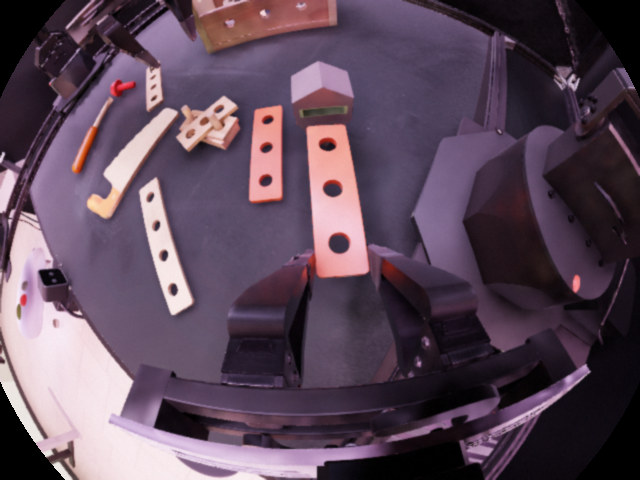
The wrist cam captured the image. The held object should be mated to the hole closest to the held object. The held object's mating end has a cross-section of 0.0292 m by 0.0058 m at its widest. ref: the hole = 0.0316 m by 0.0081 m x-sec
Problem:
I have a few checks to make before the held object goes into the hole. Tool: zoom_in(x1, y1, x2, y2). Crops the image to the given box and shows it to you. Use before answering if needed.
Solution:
zoom_in(230, 80, 420, 270)
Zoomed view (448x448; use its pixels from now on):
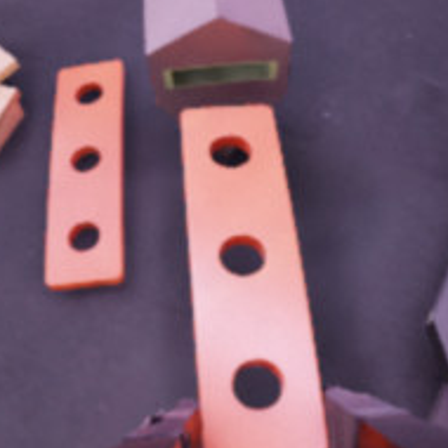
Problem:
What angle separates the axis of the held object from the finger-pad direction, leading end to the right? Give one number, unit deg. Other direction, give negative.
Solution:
-0.8
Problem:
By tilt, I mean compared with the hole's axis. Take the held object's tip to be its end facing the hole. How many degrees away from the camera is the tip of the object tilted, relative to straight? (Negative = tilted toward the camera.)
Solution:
3.5°
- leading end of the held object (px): [225, 111]
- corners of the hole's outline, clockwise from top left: [171, 70], [269, 62], [269, 78], [173, 86]
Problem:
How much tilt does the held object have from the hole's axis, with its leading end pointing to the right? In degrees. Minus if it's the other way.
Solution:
0.0
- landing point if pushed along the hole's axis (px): [221, 81]
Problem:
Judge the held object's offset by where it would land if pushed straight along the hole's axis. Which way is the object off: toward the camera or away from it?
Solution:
Away from the camera, 4.1 mm.
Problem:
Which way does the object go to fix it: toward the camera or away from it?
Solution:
Toward the camera, 4.1 mm.
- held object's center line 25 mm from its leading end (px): [233, 172]
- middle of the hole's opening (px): [221, 73]
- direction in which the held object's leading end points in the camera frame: [-0.08, -0.96, 0.27]
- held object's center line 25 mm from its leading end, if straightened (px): [233, 175]
